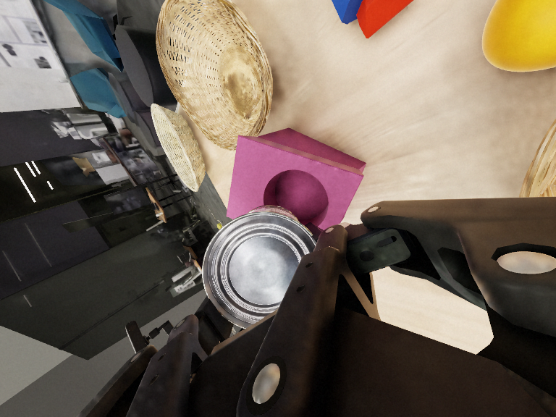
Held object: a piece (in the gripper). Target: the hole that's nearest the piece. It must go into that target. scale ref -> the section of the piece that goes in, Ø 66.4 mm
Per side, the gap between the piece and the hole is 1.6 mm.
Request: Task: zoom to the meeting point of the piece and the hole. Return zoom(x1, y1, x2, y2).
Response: zoom(90, 150, 340, 400)
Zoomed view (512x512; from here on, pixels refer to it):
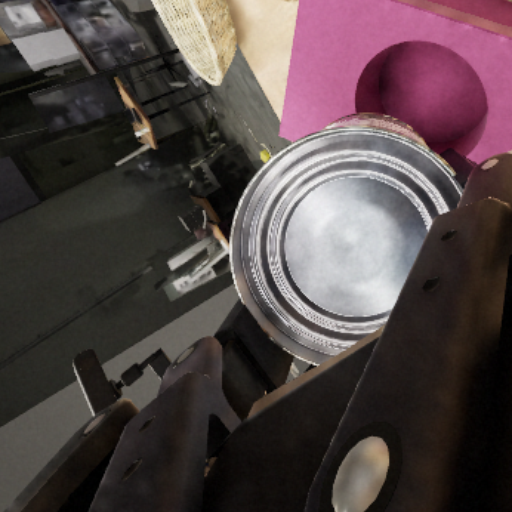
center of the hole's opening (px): (417, 109)
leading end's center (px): (368, 181)
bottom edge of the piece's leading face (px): (368, 247)
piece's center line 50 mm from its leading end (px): (362, 218)
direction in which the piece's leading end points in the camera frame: [-0.01, -0.07, 1.00]
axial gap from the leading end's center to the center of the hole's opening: 29 mm
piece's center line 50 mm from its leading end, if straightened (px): (316, 250)
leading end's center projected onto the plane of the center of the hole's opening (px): (387, 155)
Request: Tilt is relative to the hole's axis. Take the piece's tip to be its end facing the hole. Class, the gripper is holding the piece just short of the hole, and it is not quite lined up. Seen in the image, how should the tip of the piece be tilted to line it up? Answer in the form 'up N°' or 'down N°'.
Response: up 17°
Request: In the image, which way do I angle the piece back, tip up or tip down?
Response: Tip up
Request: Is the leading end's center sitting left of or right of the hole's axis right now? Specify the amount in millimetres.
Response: left, 16 mm
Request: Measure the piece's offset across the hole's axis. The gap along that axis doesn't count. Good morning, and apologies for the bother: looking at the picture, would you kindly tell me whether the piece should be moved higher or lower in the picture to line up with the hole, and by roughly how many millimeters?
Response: Higher, by 29 mm
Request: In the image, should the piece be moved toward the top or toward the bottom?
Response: Top
